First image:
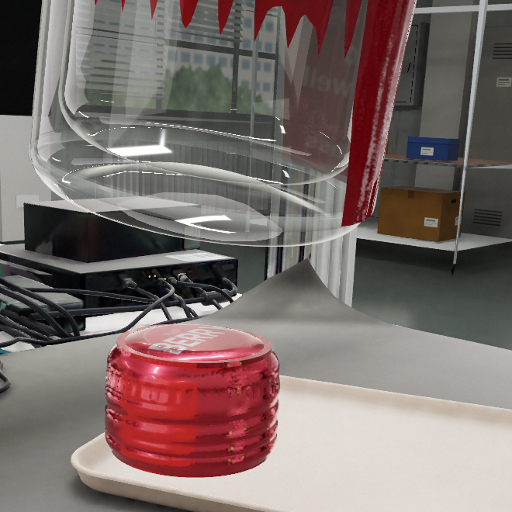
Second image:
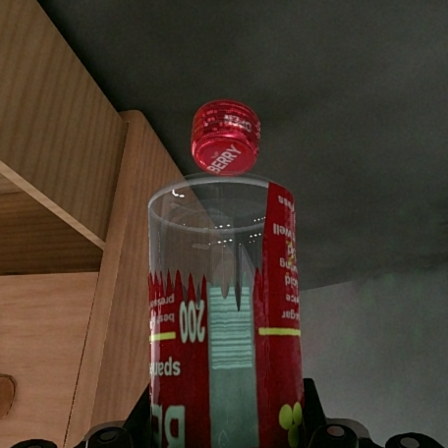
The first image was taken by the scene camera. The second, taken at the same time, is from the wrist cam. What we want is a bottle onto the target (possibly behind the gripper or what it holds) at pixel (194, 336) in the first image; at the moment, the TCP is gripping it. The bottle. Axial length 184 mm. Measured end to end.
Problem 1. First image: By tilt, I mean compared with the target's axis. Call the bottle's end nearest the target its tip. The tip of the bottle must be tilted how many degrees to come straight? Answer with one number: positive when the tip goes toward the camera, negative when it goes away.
+9°

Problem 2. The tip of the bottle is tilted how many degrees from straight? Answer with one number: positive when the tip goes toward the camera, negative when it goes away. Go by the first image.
-9°

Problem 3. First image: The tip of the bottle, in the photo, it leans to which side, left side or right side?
left

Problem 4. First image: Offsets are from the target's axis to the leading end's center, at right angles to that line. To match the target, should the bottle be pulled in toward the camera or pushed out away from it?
Pulled in
